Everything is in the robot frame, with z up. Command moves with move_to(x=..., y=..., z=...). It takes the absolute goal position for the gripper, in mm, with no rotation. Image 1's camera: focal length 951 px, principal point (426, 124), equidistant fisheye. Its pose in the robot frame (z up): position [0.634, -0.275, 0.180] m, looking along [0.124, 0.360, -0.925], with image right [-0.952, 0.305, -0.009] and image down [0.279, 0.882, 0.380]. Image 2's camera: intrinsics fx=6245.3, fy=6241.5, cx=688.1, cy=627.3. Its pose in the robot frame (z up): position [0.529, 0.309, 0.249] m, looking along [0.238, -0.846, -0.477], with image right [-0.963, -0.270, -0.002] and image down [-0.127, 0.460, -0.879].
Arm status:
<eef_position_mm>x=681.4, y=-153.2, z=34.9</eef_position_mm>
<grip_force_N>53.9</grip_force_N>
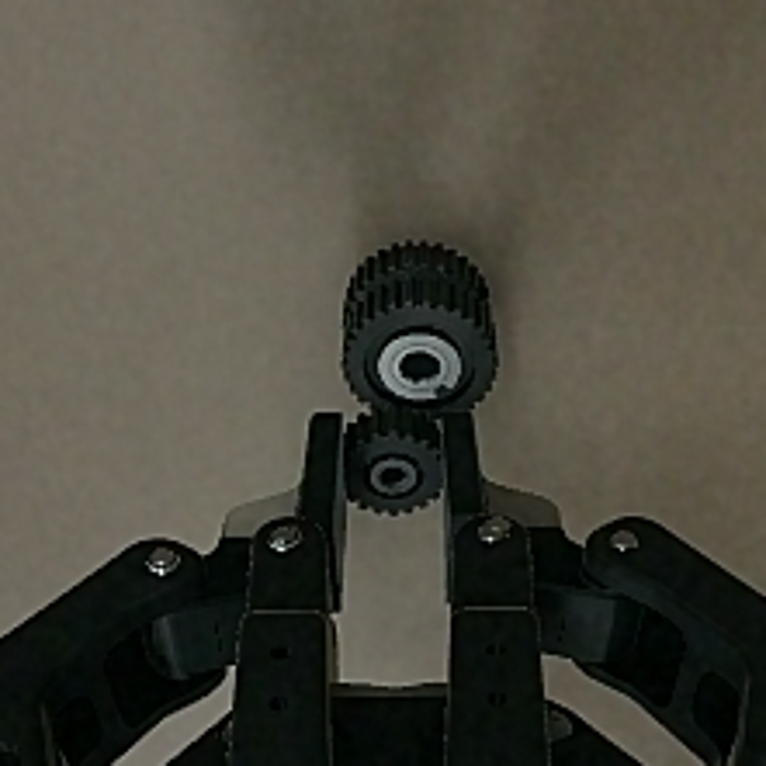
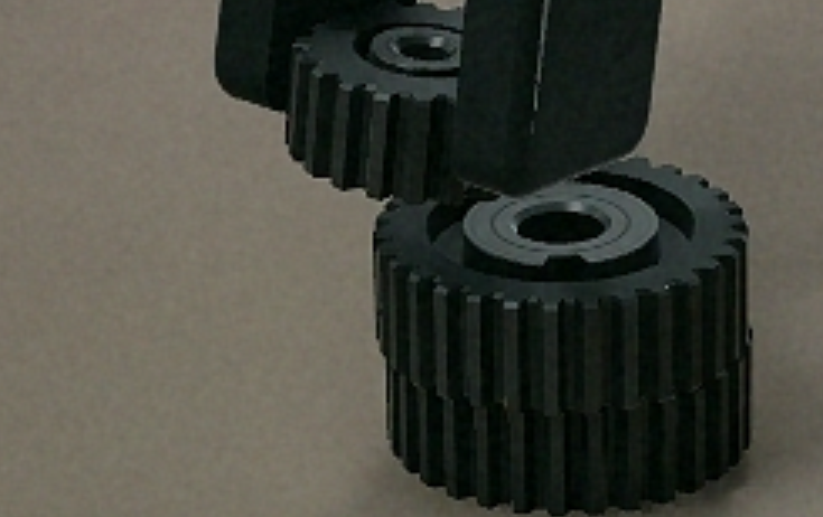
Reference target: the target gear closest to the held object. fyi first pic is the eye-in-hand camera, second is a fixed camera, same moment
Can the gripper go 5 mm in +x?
move_to(x=686.4, y=-153.2, z=34.9)
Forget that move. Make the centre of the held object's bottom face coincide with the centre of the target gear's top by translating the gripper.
move_to(x=672.0, y=-164.2, z=24.8)
